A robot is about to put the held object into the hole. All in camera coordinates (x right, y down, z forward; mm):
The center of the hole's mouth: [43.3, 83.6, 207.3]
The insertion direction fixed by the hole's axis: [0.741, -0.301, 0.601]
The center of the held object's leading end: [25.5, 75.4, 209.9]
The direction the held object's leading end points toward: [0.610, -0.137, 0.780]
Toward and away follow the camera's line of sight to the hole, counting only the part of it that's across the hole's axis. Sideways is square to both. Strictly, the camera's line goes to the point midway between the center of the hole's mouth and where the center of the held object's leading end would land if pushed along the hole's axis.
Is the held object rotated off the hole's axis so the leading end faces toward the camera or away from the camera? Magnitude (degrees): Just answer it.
away, 16°
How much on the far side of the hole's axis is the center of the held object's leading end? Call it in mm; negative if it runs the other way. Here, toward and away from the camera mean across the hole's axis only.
2.3
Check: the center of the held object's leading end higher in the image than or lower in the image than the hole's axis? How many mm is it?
higher, 17.3 mm
